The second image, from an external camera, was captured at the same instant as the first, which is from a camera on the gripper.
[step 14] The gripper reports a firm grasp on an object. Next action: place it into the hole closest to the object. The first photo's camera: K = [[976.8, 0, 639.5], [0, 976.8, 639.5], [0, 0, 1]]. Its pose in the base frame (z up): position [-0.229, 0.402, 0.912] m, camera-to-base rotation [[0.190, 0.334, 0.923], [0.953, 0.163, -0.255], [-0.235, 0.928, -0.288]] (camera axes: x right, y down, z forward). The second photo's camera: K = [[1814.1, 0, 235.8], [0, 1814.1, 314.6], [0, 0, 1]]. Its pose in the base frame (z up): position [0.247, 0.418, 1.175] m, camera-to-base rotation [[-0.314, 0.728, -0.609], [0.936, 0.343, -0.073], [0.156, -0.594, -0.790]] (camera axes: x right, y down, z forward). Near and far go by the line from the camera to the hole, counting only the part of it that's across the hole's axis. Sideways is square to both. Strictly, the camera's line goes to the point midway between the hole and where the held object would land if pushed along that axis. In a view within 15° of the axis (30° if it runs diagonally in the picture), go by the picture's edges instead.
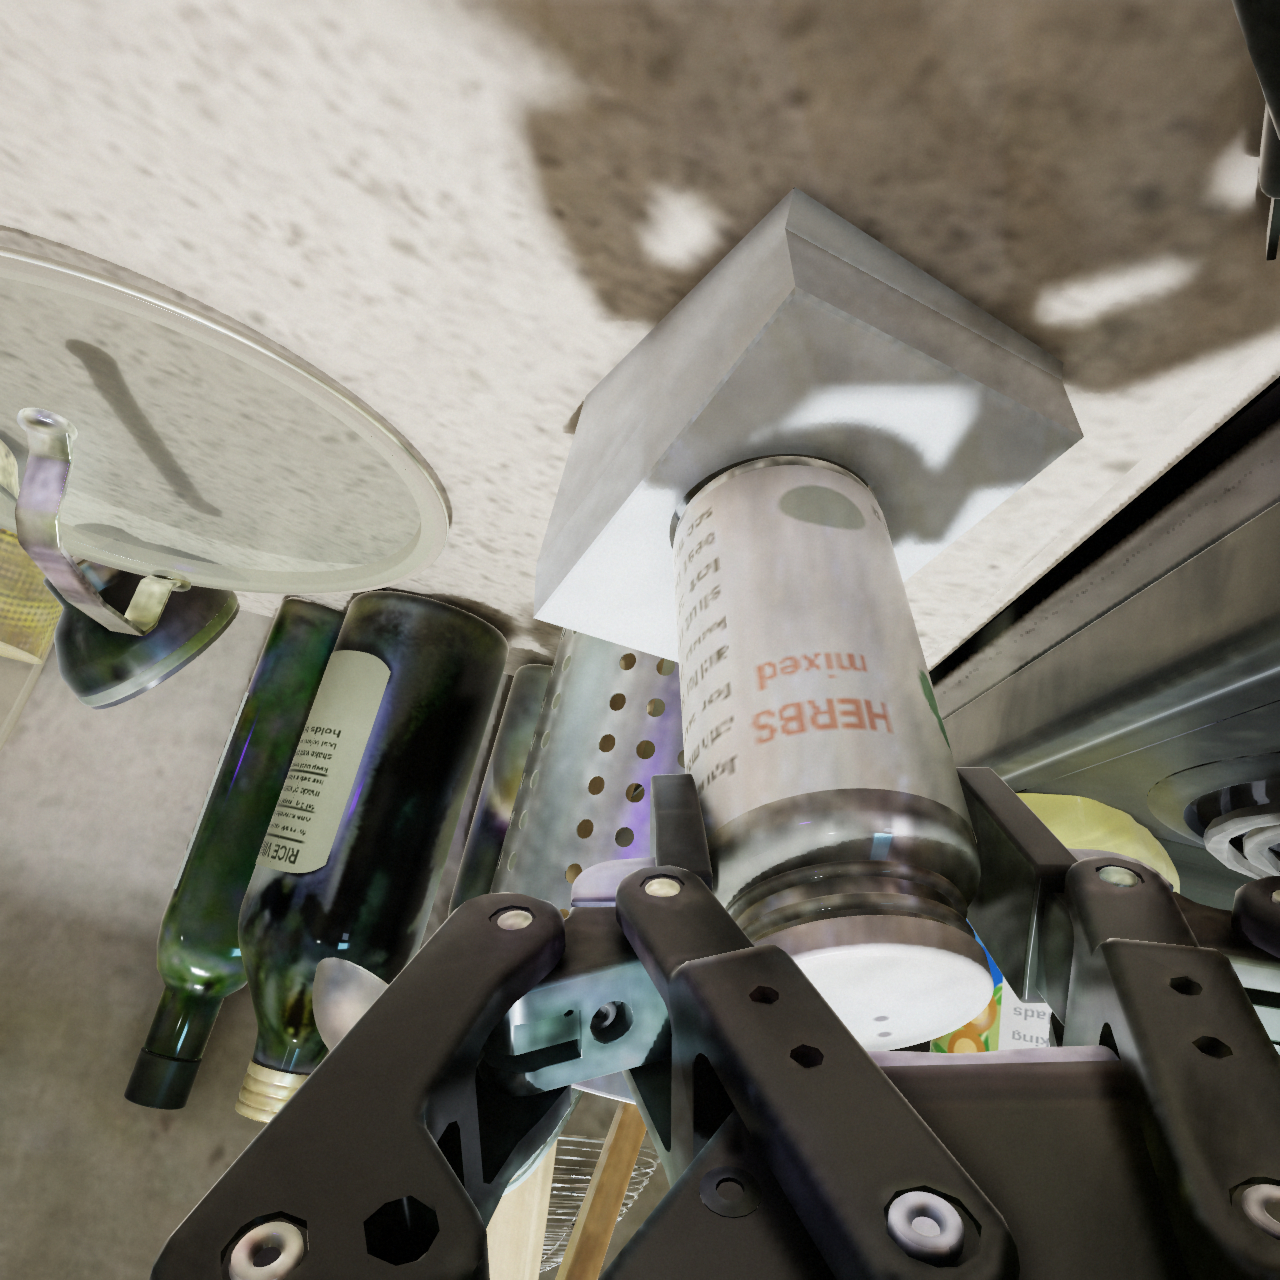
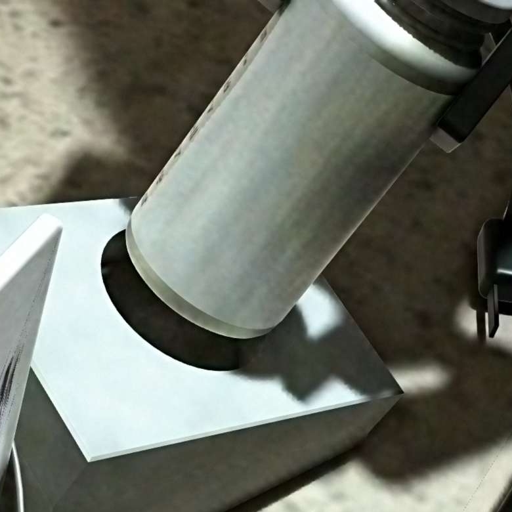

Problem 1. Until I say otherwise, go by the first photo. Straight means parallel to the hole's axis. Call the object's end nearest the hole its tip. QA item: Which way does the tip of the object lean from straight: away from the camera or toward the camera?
The tip leans 7° away from the camera.

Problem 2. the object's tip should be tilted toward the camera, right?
yes

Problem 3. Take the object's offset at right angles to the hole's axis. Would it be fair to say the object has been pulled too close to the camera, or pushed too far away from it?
pulled

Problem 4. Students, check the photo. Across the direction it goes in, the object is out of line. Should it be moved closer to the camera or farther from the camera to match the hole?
Farther

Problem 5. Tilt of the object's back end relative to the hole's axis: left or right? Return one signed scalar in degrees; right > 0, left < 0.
1
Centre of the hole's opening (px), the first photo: (773, 530)
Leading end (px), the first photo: (776, 532)
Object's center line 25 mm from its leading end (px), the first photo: (789, 614)
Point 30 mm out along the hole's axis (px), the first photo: (787, 639)
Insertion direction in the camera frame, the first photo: [-0.02, -0.82, 0.58]
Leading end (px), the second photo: (197, 278)
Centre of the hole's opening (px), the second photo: (184, 296)
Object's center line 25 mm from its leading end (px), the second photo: (252, 207)
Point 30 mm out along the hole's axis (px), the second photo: (245, 216)
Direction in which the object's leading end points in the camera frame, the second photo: [-0.54, 0.69, 0.49]
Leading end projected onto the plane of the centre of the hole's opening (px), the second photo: (189, 288)
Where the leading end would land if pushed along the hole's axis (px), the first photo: (774, 518)
